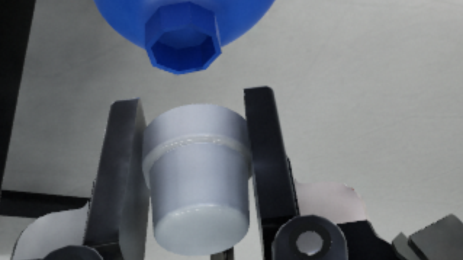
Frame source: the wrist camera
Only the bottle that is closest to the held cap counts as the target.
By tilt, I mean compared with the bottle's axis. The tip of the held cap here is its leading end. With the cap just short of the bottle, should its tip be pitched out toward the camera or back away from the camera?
Out toward the camera
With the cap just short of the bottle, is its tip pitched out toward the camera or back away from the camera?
Back away from the camera
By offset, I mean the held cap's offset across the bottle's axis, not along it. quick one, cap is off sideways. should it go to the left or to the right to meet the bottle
to the left
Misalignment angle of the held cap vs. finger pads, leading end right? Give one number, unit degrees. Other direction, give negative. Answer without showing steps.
-2
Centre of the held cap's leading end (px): (197, 138)
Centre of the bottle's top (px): (183, 50)
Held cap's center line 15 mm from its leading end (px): (200, 195)
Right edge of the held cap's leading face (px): (251, 134)
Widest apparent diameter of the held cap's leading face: 110 px
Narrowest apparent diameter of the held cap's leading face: 68 px
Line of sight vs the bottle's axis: 48°
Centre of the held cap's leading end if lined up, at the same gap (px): (187, 139)
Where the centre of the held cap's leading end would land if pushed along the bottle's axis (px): (192, 50)
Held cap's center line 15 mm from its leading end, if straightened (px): (200, 198)
